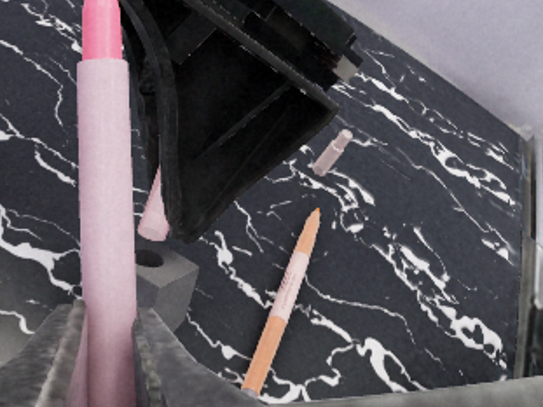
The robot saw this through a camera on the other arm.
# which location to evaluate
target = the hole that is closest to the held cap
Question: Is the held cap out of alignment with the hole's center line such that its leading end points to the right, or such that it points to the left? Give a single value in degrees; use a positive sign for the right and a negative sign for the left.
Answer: -6.4
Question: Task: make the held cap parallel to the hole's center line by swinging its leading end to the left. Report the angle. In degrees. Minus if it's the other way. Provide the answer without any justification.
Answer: -6.4
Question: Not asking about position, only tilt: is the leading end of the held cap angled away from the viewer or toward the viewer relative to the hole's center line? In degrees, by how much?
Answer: toward, 3.5°
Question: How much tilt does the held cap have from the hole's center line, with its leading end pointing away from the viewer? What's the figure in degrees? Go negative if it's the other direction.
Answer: -3.5
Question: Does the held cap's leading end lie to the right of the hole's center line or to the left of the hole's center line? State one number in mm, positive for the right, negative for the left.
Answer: -0.7
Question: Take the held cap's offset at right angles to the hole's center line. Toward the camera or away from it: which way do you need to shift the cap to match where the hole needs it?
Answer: Toward
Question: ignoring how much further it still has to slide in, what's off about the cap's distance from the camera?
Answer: it's too far
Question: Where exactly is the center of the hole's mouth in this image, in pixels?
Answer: (147, 258)
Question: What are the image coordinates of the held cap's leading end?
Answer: (151, 233)
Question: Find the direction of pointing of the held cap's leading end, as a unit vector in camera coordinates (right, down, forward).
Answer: [-0.30, 0.85, 0.43]
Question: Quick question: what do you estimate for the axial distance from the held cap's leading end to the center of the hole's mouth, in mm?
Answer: 8.0 mm
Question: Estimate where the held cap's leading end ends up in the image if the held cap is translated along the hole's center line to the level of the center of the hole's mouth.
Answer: (147, 250)
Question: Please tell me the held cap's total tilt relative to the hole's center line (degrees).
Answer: 7.3°
